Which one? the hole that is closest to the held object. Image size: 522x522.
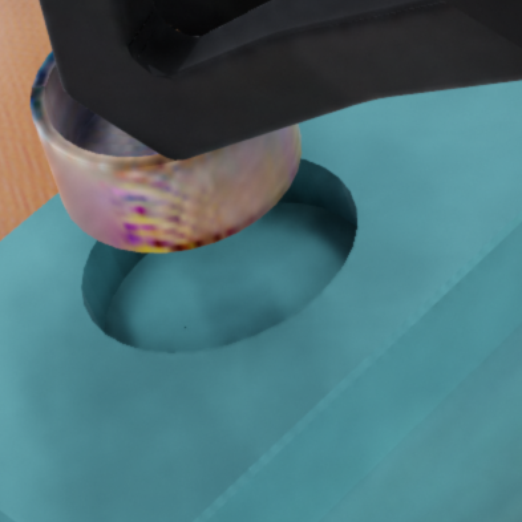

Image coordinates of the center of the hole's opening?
(216, 248)

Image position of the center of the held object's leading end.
(179, 161)

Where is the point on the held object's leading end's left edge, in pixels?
(62, 202)

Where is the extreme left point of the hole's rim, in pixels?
(83, 304)

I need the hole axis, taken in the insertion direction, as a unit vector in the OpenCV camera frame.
[0.37, 0.76, 0.54]

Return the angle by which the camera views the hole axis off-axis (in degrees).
52

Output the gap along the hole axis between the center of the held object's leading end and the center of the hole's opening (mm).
11.6

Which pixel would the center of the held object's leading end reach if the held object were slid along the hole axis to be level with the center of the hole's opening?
(212, 240)

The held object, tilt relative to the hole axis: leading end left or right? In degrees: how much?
5 deg left

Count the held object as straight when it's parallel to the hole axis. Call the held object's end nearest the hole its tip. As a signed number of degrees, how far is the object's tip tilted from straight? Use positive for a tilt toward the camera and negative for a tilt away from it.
-8°

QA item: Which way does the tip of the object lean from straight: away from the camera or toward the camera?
The tip leans 8° away from the camera.

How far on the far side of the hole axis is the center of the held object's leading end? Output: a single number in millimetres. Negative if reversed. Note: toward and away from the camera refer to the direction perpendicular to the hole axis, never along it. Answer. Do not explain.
1.6

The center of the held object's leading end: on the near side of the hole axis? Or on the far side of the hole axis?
Far side

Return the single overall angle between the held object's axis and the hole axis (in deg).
9
